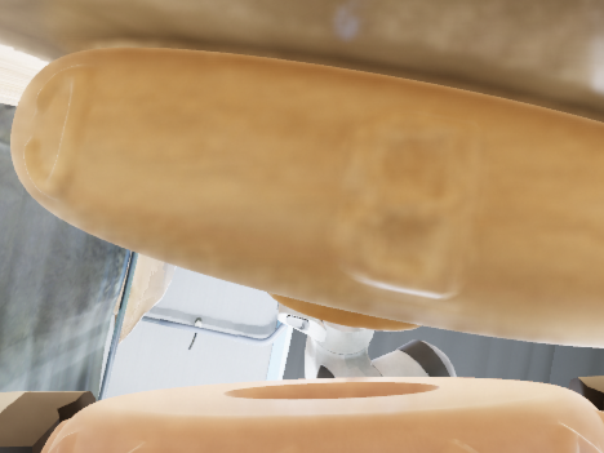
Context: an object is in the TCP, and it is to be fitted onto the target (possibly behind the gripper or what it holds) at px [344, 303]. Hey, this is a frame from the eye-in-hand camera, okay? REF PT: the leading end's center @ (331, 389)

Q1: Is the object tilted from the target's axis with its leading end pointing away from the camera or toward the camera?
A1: away

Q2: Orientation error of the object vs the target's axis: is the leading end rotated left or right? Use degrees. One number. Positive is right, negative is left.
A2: -13

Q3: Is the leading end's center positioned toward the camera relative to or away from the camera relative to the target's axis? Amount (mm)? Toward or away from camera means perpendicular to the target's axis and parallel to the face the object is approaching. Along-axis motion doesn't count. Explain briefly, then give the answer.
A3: Leading end at (331, 389), target at (344, 303)
Gap along the axis ≈ 13.0 mm
Pushed straight on, it lands at (347, 303)
Its miss has a component of 0.4 px away from the camera
Scale that way ≈ 1.66 px/mm
Offset = 0.4 / 1.66 = 0.2 mm
=> away, 0.2 mm
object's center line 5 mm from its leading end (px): (332, 426)
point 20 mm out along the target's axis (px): (319, 436)
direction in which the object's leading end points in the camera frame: [-0.03, -0.92, 0.38]
